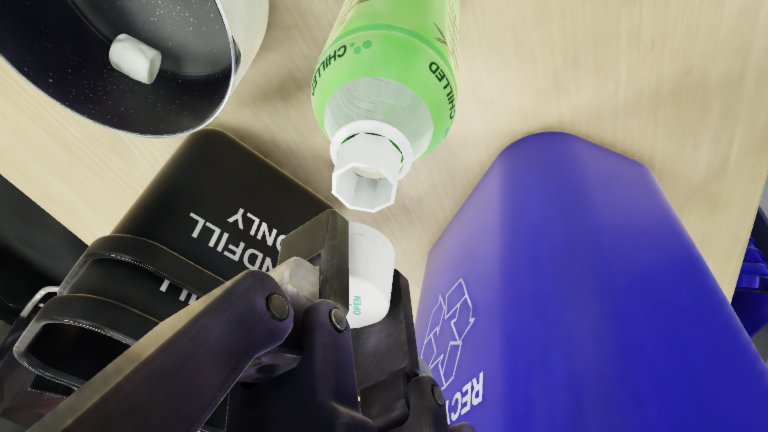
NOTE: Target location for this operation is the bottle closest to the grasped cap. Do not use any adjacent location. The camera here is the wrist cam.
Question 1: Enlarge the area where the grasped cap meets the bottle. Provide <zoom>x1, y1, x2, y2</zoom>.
<zoom>220, 100, 420, 300</zoom>
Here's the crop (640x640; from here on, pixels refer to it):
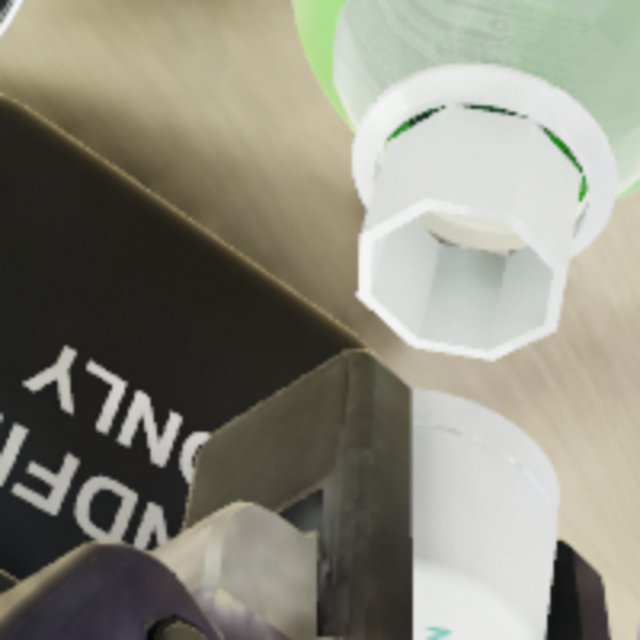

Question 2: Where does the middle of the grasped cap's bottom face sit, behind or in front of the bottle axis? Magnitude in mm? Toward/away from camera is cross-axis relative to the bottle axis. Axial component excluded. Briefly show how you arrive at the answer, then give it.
Leading end at (416, 482), bottle at (460, 283)
Gap along the axis ≈ 24.9 mm
Pushed straight on, it lands at (453, 315)
Its miss has a component of 32.3 px away from the viewer
Scale that way ≈ 6.22 px/mm
Offset = 32.3 / 6.22 = 5.2 mm
=> Behind, 5.2 mm

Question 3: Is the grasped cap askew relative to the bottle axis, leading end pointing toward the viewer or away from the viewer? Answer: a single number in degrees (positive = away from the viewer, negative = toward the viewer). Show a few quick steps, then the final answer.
If it were straight, the grasped cap would be seen about 52° from end-on
It's seen about 52° from end-on
Its back end leans 52 - 52 = 0°
=> 0

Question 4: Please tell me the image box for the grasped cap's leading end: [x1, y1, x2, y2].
[273, 384, 559, 568]

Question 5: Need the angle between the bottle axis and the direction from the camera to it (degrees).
44 deg

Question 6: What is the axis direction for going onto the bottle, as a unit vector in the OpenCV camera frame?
[0.12, -0.72, 0.68]

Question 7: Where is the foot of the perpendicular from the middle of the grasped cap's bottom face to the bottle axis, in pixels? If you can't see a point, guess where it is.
(422, 451)
